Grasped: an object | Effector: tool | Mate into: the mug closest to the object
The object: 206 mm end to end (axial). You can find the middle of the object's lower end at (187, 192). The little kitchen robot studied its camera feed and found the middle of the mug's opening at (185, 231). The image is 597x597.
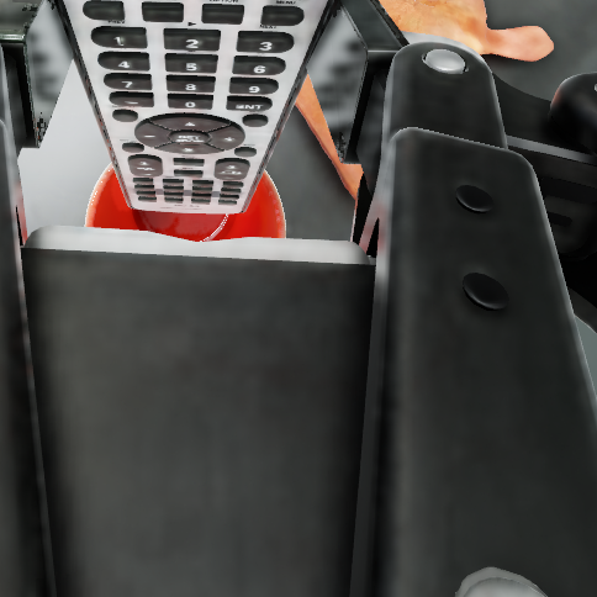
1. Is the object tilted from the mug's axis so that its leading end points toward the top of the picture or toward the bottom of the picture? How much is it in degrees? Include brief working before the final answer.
Leading end at (187, 192)
50 mm back along its center line: (188, 157)
If it were straight, that would be at (188, 210)
The difference has a component of 52.7 px toward the top of the picture
At about 2.89 px/mm, that's 52.7 / 2.89 = 18.2 mm
Its rear end leans asin(18.2 / 50) = 21° that way, so its leading end points toward the bottom of the picture
So: down, 21°
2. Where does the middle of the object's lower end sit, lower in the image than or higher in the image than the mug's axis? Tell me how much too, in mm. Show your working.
Leading end at (187, 192), mug at (185, 231)
Gap along the axis ≈ 7.5 mm
Pushed straight in, it lands at (187, 190)
Its miss has a component of 41.0 px toward the top of the picture
Scale that way ≈ 2.29 px/mm
Offset = 41.0 / 2.29 = 17.9 mm
So: higher, 17.9 mm
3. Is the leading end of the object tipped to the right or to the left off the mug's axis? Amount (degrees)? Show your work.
Leading end at (187, 192)
50 mm back along its center line: (188, 157)
If it were straight, that would be at (188, 210)
The difference has a component of 0.1 px to the right
At about 2.83 px/mm, that's 0.1 / 2.83 = 0.0 mm
Its rear end leans asin(0.0 / 50) = 0° that way
So: 0°
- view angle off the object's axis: 14°
